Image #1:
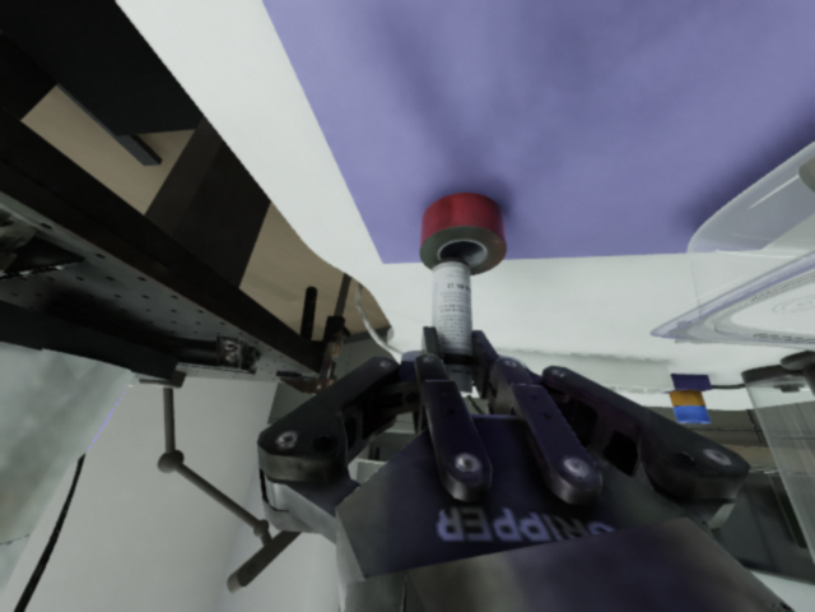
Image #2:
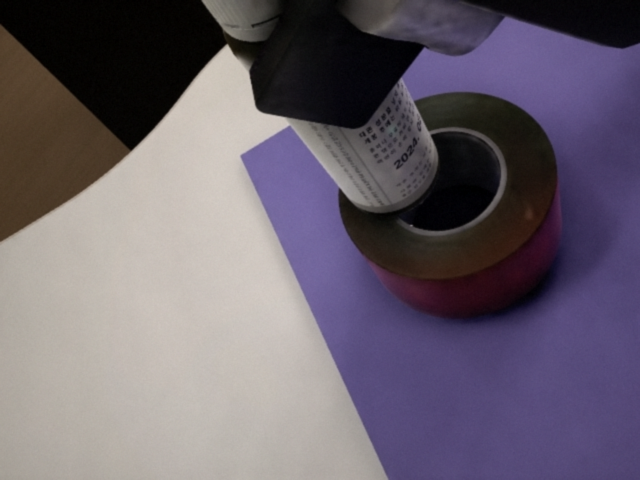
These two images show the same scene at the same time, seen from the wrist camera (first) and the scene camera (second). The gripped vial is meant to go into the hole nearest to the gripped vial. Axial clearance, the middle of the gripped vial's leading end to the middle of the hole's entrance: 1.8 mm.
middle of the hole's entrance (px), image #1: (462, 255)
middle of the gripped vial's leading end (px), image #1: (450, 266)
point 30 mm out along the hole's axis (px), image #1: (462, 299)
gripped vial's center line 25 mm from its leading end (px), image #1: (451, 302)
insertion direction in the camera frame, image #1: [0.08, -0.90, 0.42]
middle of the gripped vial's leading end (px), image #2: (393, 174)
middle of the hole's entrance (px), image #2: (441, 179)
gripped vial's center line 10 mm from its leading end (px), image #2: (379, 154)
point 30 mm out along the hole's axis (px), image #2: (411, 102)
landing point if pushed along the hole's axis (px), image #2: (395, 178)
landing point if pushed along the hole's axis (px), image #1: (450, 263)
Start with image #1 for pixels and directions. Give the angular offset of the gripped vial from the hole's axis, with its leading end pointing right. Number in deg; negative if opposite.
-1.2
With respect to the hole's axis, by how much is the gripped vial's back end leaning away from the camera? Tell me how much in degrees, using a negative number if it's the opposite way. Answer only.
+3.3
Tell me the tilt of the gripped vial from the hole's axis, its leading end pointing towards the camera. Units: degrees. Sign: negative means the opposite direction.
+3.3
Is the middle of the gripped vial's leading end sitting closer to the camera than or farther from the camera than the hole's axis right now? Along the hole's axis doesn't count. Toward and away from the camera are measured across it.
farther
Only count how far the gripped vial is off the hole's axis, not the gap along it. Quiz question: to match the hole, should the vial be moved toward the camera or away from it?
Toward it
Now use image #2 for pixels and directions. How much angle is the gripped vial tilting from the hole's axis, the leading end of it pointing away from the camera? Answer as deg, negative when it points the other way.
+1.5
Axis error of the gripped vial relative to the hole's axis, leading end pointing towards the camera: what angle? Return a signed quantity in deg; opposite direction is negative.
-1.5
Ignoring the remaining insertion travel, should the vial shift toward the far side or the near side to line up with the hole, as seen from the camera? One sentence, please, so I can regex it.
It should shift toward the near side.
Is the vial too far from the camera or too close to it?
Too far from the camera, by 5.9 mm.
